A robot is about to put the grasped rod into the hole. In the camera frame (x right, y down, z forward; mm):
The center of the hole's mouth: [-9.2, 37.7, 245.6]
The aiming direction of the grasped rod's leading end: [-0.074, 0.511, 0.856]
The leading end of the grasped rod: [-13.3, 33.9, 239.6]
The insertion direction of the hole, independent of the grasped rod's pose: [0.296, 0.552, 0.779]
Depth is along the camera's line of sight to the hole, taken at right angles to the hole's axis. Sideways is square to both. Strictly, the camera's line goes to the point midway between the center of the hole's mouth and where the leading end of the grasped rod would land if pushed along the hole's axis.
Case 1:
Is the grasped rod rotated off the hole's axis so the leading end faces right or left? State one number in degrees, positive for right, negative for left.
-14.9

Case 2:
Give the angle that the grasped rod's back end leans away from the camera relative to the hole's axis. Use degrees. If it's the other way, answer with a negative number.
-16.2

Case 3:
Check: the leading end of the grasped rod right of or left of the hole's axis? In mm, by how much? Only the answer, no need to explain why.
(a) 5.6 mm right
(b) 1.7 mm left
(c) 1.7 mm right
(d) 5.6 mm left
b
